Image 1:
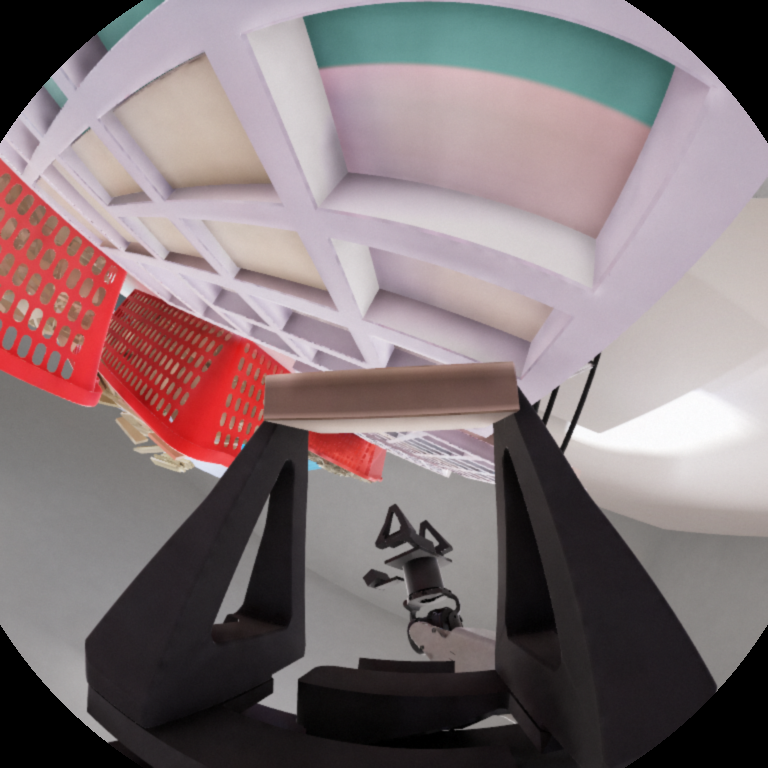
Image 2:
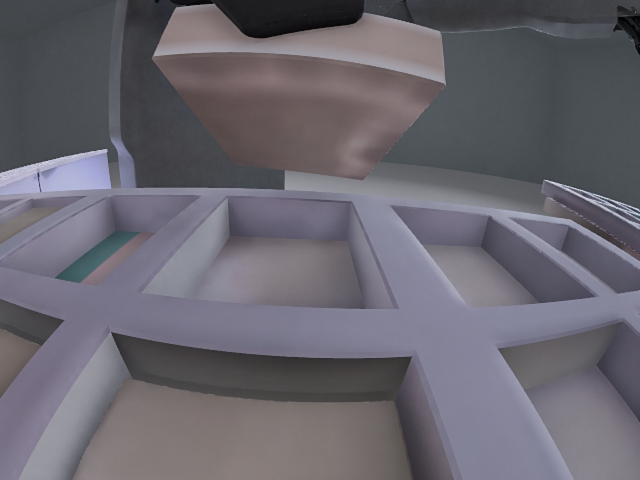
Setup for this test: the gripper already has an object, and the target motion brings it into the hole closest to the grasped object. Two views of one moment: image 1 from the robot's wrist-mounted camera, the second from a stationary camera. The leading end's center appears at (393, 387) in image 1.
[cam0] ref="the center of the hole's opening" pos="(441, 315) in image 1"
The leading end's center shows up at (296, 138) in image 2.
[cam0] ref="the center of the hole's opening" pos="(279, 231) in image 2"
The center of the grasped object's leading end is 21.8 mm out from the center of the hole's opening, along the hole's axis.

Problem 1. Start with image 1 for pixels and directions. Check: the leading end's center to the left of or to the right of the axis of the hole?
Left
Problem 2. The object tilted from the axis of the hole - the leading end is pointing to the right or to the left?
Left
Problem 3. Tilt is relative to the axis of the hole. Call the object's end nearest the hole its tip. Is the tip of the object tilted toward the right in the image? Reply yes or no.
no
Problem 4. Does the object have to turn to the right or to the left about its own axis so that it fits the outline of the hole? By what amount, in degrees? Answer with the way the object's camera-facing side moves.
0°
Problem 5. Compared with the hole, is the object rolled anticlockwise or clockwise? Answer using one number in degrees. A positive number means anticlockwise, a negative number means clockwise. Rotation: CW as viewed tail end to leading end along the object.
0
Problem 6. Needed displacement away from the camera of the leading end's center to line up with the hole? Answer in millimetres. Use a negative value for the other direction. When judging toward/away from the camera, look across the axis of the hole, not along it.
-4
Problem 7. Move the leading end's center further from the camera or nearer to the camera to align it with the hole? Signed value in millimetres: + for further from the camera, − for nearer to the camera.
-4
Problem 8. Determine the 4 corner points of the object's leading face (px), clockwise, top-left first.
(264, 374), (515, 360), (483, 395), (320, 402)
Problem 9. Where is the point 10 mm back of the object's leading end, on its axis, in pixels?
(394, 426)
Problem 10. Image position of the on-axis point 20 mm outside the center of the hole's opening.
(412, 382)
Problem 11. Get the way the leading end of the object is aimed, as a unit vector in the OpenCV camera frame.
[-0.02, -0.97, 0.22]
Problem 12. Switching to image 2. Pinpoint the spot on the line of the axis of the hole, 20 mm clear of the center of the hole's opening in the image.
(280, 144)
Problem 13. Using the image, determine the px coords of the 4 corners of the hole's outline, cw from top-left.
(227, 197), (351, 202), (397, 308), (138, 292)
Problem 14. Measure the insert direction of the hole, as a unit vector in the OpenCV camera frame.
[-0.06, 0.92, 0.40]
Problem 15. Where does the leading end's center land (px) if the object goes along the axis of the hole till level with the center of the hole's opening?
(293, 240)
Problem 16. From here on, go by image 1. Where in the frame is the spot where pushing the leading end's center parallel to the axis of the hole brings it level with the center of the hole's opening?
(426, 316)
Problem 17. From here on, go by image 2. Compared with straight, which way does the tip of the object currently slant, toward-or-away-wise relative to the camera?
Toward the camera
